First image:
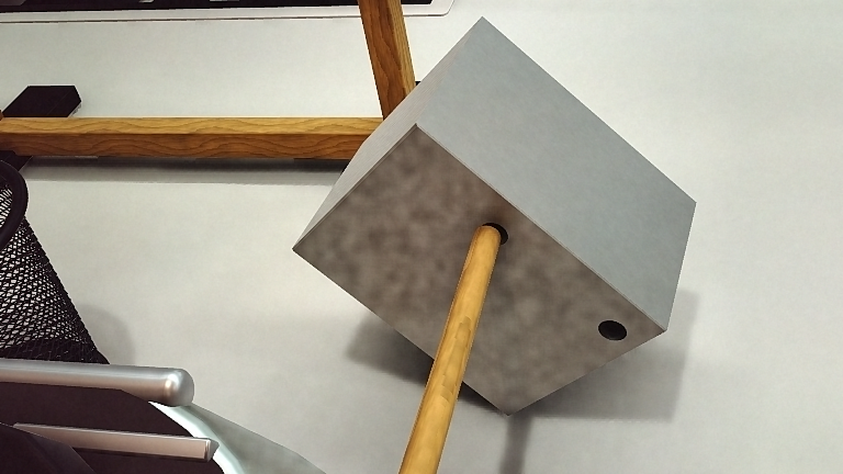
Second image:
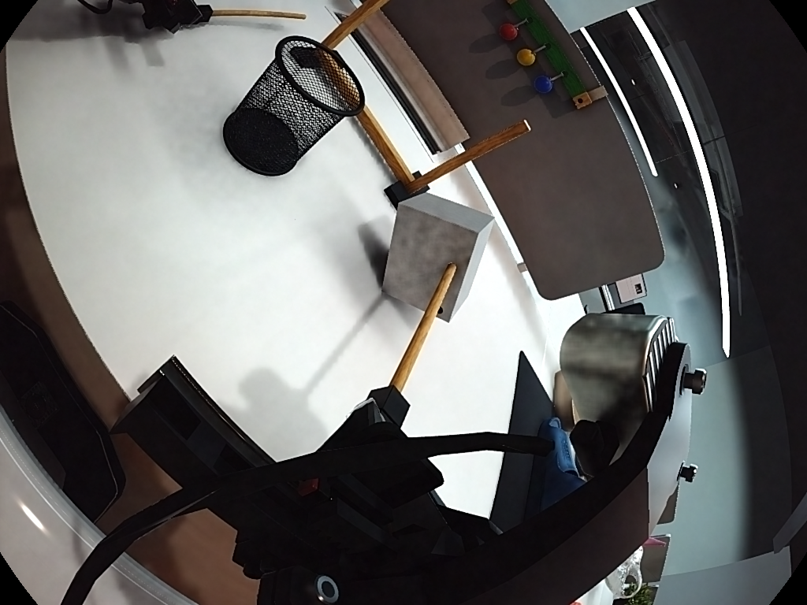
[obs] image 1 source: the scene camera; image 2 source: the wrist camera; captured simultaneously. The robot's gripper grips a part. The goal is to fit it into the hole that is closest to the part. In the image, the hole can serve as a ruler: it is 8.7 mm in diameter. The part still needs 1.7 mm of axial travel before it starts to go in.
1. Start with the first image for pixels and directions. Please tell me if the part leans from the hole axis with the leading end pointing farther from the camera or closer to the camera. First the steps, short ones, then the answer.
If it were straight, the part would be seen about 45° from end-on
It's seen about 37° from end-on
Its rear end leans 45 - 37 = 8° closer to the camera, so its leading end points farther from the camera
Final answer: Farther
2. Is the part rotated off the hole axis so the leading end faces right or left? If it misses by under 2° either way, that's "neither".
Left
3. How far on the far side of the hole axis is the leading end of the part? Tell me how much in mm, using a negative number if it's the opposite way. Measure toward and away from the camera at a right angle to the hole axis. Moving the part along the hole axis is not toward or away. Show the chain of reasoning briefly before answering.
The first image: leading end at (488, 234), hole at (493, 234)
The second image: leading end at (452, 266), hole at (452, 267)
Let g be the gap along the axis, d the offset away from the first image's camera, and s the offset to the right in the first image
s ≈ -1.5 mm
In the first image it looks 0.7 mm out along the axis: 0.7 g + 0.71 d = 0.7
In the second image it looks -0.5 mm across the axis (right is positive): -0.71 d + 0.7 s = -0.5
Solving: g = 1.8 mm, d = -0.8 mm
Final answer: -0.8
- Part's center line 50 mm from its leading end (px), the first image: (454, 346)
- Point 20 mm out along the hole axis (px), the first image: (473, 279)
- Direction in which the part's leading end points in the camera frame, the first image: [0.23, -0.58, 0.79]
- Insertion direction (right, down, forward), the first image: [0.34, -0.64, 0.69]
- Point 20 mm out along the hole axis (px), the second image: (444, 275)
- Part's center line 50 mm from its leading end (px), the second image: (439, 294)
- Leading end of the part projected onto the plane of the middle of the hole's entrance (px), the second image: (452, 265)
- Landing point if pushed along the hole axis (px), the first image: (490, 230)
